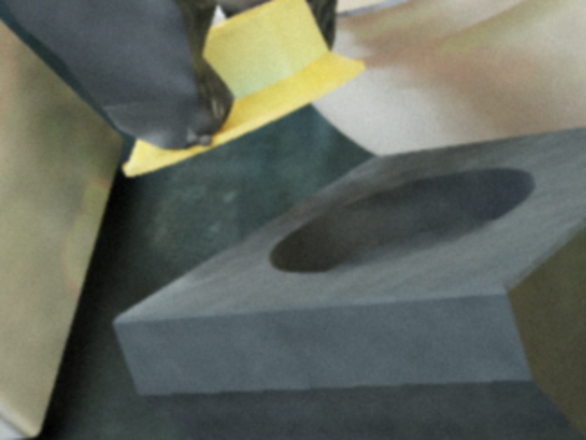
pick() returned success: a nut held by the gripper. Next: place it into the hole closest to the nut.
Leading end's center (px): [246, 120]
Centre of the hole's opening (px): [402, 217]
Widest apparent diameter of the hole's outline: 279 px
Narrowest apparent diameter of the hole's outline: 68 px
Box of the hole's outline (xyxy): [269, 168, 536, 272]
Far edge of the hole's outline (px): [388, 189]
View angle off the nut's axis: 85.4°
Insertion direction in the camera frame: [0.28, 0.92, 0.28]
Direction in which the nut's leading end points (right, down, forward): [0.40, 0.89, 0.21]
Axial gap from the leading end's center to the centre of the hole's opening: 17.1 mm
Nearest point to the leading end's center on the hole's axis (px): [363, 93]
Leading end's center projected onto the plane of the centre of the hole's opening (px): [285, 240]
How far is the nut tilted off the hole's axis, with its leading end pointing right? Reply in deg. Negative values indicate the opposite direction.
6.8
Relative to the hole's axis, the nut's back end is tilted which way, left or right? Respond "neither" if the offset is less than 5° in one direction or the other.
Left
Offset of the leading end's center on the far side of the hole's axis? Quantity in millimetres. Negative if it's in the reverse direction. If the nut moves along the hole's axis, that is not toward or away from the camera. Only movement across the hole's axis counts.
7.6
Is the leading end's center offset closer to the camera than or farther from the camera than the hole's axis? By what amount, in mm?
7.6 mm farther
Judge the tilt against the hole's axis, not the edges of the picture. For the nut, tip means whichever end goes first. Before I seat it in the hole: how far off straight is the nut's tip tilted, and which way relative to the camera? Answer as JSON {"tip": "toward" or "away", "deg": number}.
{"tip": "toward", "deg": 4.4}
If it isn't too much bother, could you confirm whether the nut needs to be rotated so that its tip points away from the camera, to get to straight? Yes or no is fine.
Yes
